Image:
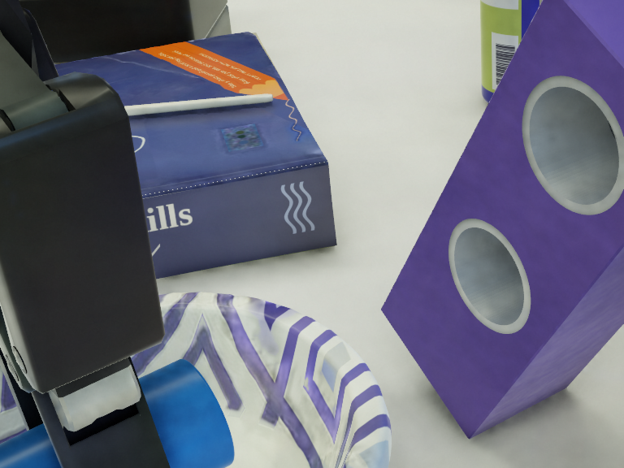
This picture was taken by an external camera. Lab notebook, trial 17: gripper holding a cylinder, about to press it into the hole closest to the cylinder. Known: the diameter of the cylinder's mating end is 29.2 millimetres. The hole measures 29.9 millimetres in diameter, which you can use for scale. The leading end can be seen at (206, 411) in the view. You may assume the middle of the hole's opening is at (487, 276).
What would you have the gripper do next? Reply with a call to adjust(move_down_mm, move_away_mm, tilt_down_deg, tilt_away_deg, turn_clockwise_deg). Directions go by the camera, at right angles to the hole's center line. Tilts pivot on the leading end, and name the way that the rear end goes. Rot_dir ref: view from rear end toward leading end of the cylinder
adjust(-2.0, -0.2, -3, -4, 0)
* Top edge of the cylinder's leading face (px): (181, 358)
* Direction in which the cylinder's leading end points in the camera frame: [0.84, -0.38, 0.40]
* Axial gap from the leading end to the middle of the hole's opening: 93.0 mm
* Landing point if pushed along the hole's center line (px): (490, 283)
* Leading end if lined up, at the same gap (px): (203, 403)
